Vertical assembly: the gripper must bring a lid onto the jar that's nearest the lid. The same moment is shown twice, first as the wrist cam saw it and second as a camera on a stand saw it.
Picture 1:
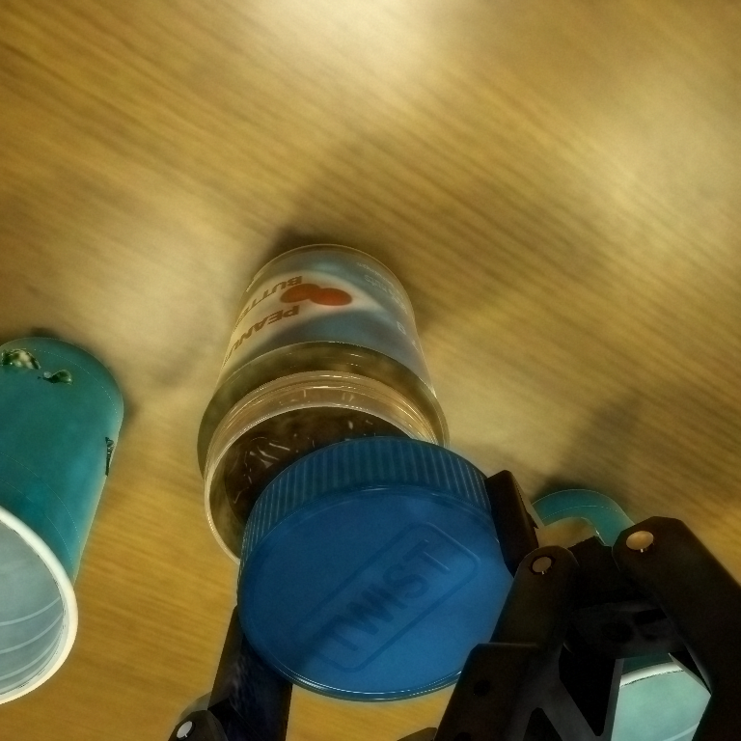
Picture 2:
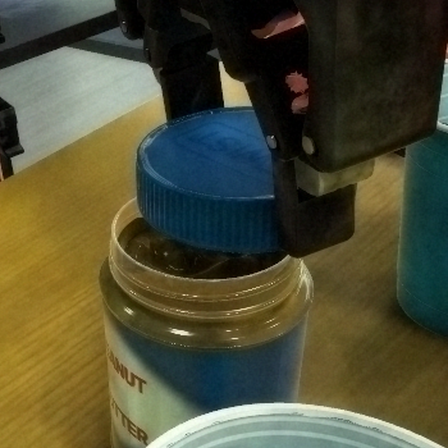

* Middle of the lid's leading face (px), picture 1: (378, 550)
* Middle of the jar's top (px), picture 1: (324, 505)
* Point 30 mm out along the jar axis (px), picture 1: (324, 589)
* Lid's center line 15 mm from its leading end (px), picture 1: (382, 591)
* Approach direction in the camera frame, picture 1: [-0.06, -0.46, 0.89]
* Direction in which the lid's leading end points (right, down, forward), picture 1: [-0.06, -0.44, 0.90]
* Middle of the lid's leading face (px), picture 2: (240, 195)
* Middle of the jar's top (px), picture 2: (202, 226)
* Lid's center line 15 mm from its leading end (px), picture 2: (241, 159)
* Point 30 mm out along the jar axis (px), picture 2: (204, 151)
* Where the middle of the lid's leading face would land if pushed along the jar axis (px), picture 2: (239, 206)
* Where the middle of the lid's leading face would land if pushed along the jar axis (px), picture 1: (377, 538)
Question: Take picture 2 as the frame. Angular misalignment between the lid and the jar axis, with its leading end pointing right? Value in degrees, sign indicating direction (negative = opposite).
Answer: +1
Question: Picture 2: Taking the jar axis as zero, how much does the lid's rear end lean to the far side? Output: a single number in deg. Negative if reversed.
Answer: 0
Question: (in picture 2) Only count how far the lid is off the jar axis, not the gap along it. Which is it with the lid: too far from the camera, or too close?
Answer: Too far from the camera, 14 mm.
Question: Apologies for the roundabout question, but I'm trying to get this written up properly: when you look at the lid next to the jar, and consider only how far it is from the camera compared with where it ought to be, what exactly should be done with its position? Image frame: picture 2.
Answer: Move it closer to the camera
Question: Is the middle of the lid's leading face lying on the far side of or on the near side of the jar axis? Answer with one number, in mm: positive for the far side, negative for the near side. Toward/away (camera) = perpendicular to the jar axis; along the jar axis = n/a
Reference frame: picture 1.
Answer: +12
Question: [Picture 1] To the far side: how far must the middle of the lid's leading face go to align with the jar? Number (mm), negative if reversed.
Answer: -12
